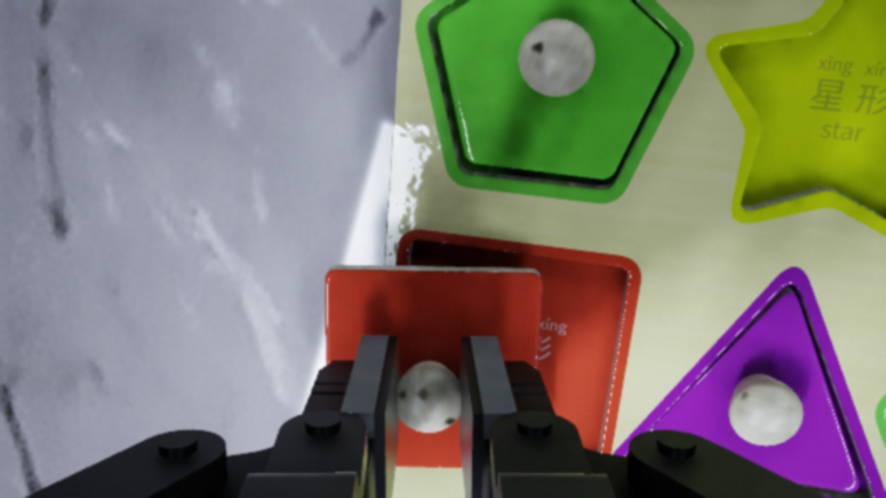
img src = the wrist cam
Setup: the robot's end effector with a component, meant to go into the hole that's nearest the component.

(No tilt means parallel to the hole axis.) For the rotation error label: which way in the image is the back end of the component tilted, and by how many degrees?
Right, 8°
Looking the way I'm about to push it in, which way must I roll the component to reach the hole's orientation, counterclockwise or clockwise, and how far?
Clockwise, 4°.
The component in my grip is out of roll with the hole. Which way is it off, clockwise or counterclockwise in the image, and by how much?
Counterclockwise, by 4°.
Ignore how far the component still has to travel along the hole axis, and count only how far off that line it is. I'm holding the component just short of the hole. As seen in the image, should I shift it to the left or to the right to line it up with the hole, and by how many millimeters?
To the right, 13.5 mm
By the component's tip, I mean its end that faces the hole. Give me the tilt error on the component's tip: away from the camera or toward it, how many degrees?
Away from the camera, 6°
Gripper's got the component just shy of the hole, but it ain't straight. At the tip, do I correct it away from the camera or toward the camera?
Toward
